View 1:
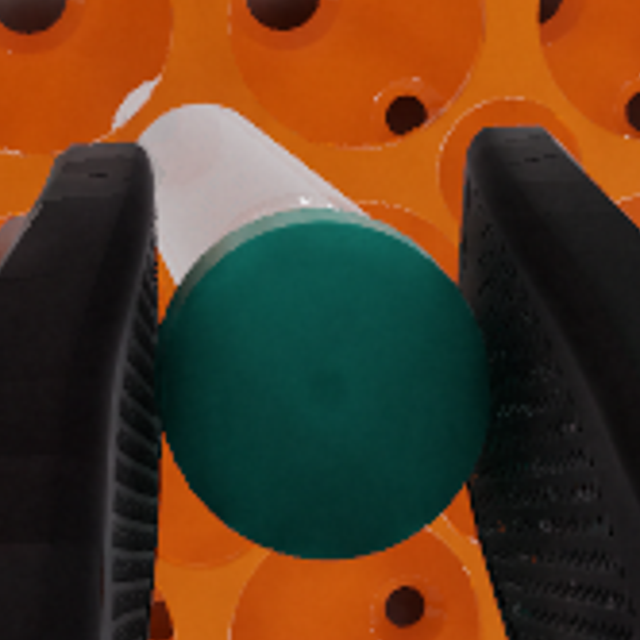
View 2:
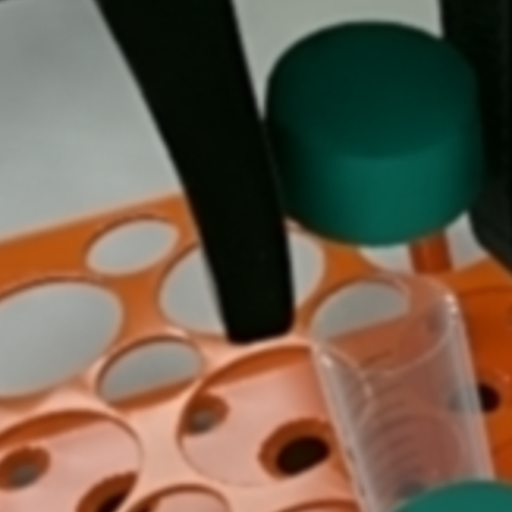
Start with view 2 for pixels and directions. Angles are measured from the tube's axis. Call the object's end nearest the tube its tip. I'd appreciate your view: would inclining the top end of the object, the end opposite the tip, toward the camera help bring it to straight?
No
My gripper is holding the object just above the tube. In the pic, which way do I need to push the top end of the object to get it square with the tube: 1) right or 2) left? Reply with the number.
2
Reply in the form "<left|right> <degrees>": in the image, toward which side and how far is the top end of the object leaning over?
right 8
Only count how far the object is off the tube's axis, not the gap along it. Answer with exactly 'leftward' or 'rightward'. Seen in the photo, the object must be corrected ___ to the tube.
leftward
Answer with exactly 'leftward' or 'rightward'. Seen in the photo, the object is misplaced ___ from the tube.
rightward
